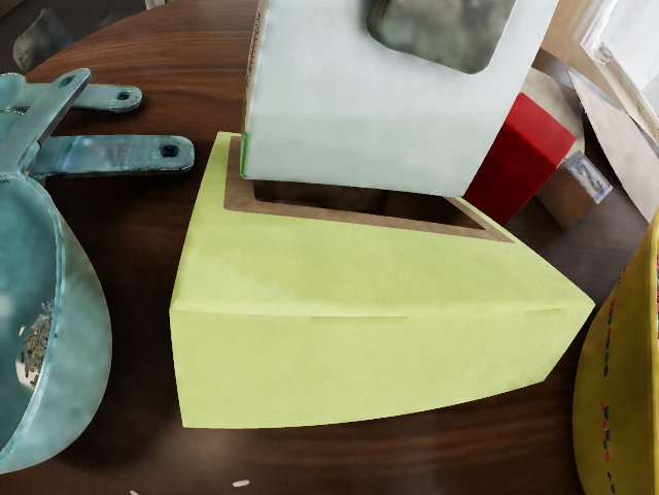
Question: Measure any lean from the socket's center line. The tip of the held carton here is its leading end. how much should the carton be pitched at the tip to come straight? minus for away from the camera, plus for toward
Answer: +17°
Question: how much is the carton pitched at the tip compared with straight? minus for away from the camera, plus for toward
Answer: -17°
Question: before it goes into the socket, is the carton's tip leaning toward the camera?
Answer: no
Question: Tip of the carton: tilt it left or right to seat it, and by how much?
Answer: Right by 2°
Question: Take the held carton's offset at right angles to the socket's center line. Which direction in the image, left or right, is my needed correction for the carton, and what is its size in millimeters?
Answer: Right, 6 mm
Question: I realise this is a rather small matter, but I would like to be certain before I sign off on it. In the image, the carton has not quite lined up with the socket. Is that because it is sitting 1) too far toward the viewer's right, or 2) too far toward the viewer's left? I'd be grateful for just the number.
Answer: 2
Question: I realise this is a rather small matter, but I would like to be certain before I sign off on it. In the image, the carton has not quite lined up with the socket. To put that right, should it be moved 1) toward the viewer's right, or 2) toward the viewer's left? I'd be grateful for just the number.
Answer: 1
